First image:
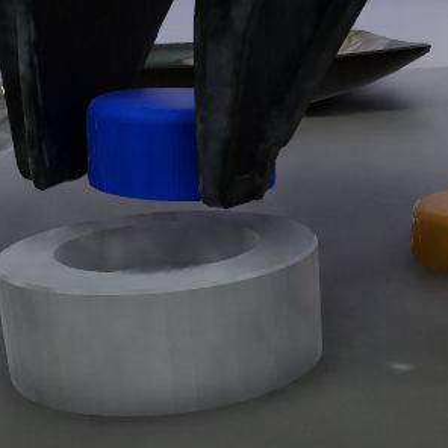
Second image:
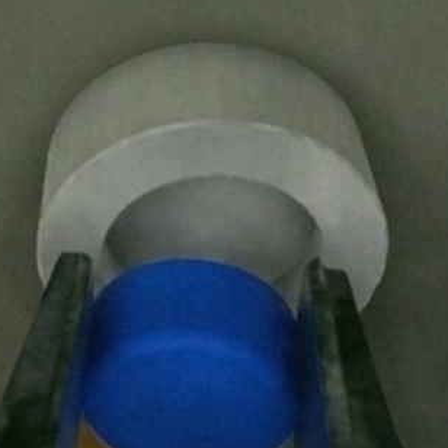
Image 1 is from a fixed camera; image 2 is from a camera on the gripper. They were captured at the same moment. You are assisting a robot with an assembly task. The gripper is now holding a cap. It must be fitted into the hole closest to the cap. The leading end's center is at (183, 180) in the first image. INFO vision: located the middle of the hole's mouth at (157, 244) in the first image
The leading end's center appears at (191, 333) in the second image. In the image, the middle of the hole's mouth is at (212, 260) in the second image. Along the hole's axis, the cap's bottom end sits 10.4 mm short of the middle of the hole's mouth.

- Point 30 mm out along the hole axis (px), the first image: (139, 61)
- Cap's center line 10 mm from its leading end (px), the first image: (182, 120)
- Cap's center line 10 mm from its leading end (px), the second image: (189, 393)
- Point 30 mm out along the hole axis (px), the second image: (227, 438)
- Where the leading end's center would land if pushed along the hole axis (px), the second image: (188, 278)
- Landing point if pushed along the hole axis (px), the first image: (188, 240)
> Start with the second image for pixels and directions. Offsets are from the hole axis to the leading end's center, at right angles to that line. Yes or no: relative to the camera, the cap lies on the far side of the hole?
Yes
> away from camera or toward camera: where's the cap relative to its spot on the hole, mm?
away from camera, 4 mm
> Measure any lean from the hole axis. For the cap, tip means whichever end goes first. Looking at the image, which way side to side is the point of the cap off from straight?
Right
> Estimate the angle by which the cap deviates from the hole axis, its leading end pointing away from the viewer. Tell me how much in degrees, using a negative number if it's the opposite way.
-0.6
